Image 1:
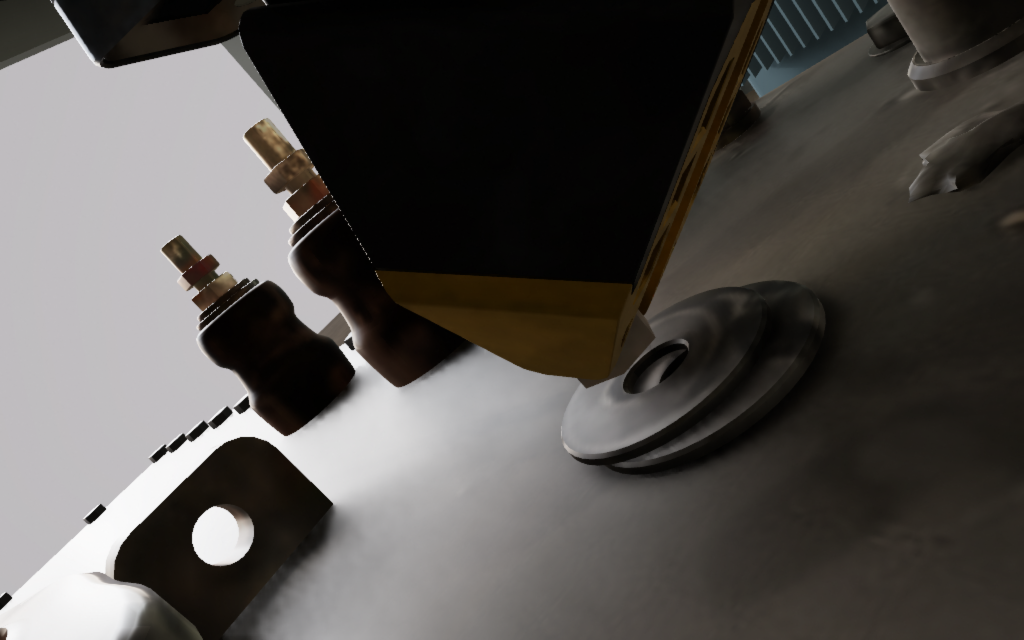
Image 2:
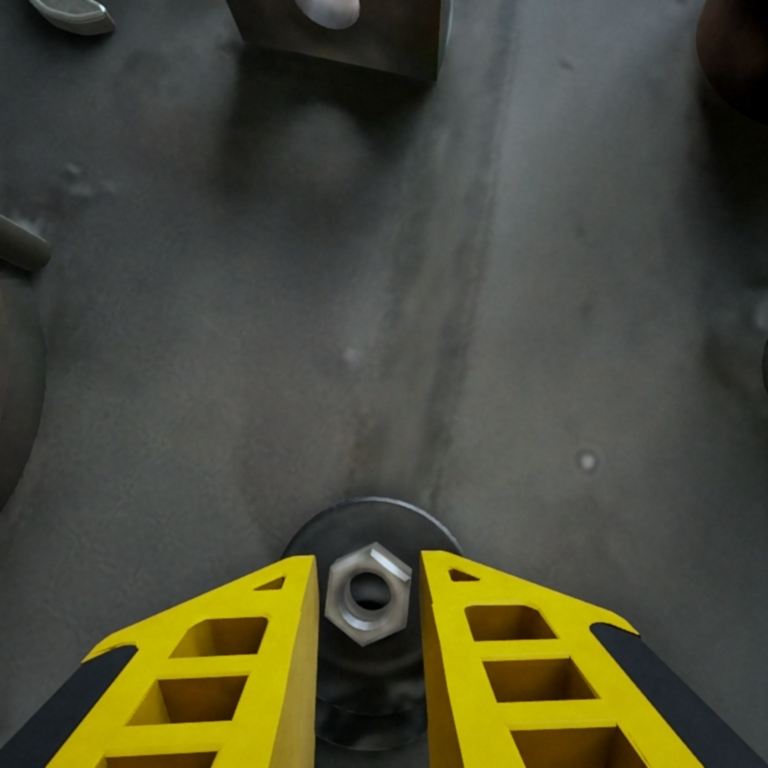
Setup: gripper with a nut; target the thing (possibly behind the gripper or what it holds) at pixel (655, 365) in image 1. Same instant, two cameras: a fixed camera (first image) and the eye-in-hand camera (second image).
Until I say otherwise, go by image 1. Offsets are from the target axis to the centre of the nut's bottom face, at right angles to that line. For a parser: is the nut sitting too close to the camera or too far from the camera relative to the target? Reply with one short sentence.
It is too far from the camera.
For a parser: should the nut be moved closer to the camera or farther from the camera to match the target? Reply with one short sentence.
It should be moved closer to the camera.
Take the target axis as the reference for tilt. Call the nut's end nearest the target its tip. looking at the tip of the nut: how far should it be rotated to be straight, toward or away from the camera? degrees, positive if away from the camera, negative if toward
-2°
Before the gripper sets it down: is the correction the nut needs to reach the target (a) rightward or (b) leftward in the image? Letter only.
a
